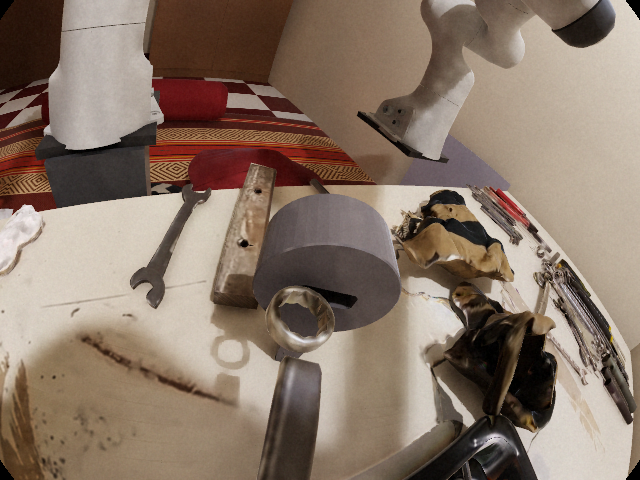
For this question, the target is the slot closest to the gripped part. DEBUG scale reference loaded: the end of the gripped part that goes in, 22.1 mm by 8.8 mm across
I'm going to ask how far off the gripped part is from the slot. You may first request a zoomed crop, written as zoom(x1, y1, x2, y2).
zoom(150, 120, 510, 480)
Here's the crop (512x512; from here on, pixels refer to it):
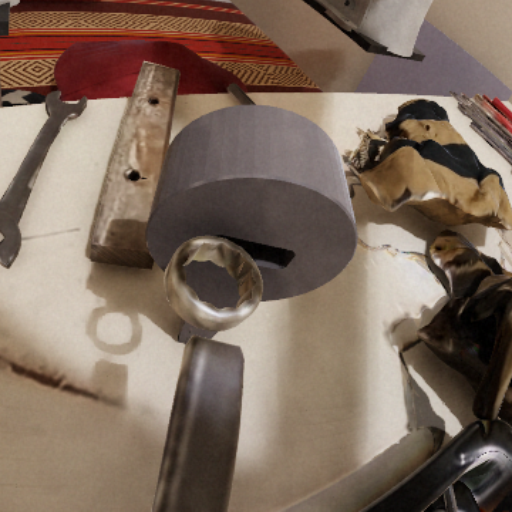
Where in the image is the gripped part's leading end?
(220, 244)
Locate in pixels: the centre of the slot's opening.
(251, 253)
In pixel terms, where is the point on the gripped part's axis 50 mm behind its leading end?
(181, 454)
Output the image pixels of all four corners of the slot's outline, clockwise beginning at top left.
(214, 233), (298, 251), (283, 270), (204, 254)
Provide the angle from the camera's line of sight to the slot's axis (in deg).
55 degrees
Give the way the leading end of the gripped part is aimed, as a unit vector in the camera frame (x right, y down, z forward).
[0.12, -0.67, 0.73]
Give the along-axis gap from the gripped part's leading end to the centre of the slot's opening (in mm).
5.3 mm
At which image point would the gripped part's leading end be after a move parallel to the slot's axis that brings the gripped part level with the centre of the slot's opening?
(222, 228)
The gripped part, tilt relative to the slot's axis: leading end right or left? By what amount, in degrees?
Right, 5 degrees
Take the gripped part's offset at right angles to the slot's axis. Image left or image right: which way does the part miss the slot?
Image left
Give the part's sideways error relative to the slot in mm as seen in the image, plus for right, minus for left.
-8.0 mm
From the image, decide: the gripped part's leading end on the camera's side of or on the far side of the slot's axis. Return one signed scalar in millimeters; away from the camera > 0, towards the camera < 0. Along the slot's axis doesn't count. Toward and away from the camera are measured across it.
-10.6
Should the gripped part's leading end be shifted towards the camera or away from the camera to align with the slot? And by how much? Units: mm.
Away, 10.6 mm
